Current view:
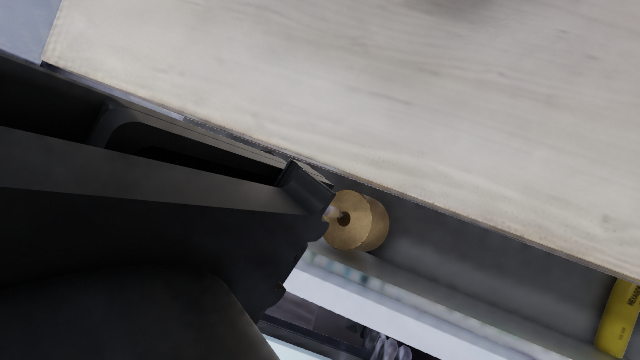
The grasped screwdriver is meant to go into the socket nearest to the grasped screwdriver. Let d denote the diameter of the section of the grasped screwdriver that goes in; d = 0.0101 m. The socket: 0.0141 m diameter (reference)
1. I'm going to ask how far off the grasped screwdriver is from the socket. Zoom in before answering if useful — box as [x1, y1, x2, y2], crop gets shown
[300, 160, 400, 260]
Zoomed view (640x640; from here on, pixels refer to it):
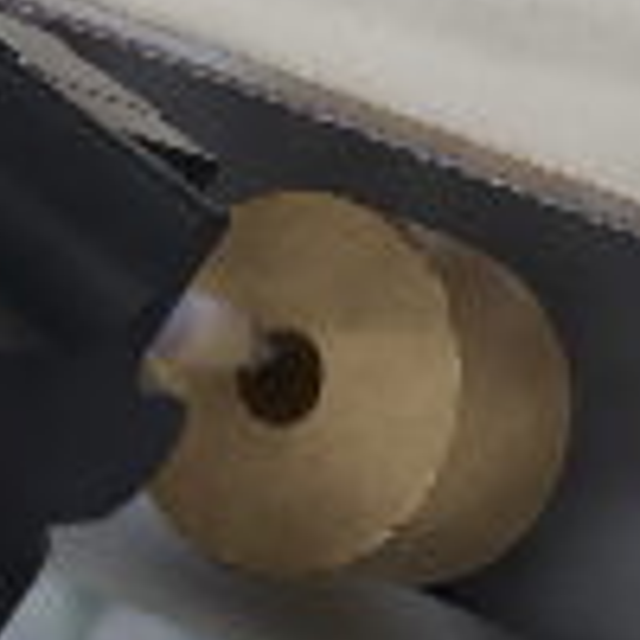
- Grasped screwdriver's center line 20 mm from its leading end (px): (194,331)
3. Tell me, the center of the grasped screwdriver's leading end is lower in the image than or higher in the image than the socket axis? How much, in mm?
Higher, 3.2 mm
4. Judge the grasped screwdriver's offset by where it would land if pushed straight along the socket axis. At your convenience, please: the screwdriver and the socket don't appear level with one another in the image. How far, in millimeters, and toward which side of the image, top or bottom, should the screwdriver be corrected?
Toward the bottom, 3.2 mm
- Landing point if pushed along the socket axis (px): (273,352)
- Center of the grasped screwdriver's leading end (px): (272,351)
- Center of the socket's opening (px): (280,377)
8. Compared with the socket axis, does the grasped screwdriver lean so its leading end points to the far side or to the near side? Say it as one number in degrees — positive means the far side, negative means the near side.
0
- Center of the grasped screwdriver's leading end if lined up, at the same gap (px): (278,377)
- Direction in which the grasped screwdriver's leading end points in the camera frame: [0.58, 0.24, 0.78]
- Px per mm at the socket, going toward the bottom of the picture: 7.1
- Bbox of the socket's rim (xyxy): [238, 328, 323, 427]
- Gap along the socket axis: 0.4 mm
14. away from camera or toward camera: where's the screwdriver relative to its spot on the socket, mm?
away from camera, 2.0 mm
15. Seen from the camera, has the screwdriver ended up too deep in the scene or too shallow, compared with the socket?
Too deep
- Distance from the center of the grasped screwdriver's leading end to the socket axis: 3.8 mm
